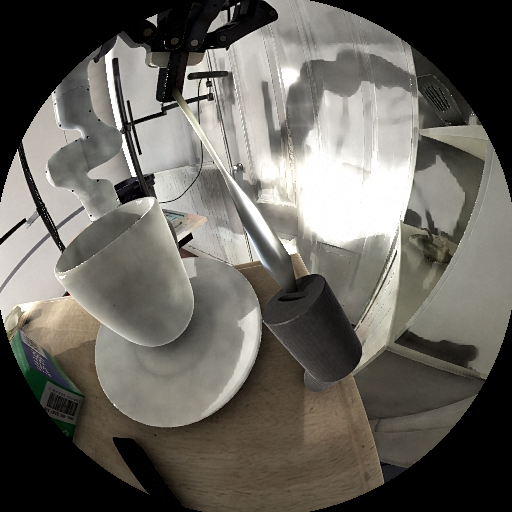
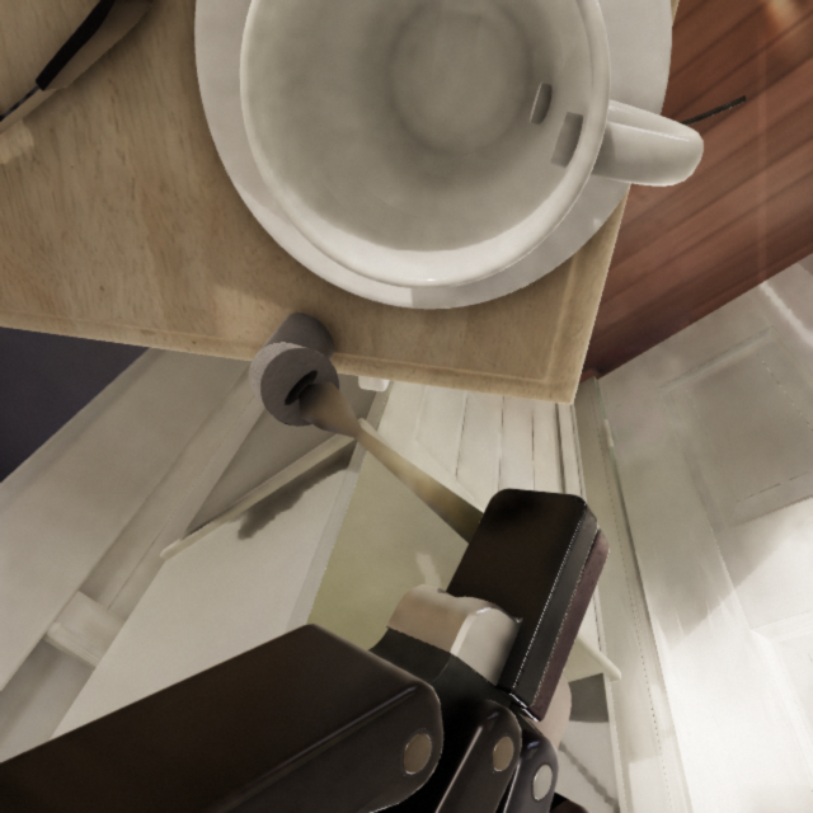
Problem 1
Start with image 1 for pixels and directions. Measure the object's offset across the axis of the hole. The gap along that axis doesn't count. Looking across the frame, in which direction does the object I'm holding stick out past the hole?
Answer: To the right.
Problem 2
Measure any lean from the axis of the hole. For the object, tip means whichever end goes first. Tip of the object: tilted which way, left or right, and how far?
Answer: 7° to the left
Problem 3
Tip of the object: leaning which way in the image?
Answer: Left
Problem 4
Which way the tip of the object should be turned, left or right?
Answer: It should be turned to the right.
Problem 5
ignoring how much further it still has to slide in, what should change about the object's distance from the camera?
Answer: make it closer
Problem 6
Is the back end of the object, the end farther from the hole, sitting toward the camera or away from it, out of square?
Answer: Away from it
